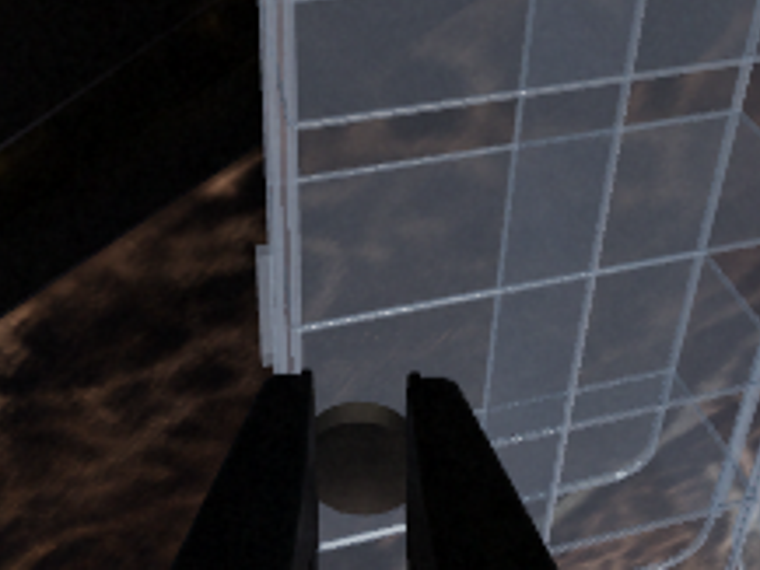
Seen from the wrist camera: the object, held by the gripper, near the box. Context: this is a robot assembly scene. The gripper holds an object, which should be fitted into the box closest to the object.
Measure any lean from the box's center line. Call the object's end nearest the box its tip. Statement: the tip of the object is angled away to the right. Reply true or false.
true
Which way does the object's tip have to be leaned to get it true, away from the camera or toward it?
Toward
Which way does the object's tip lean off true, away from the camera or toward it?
Away
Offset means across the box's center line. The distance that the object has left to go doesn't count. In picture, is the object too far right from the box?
No
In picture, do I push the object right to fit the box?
Yes
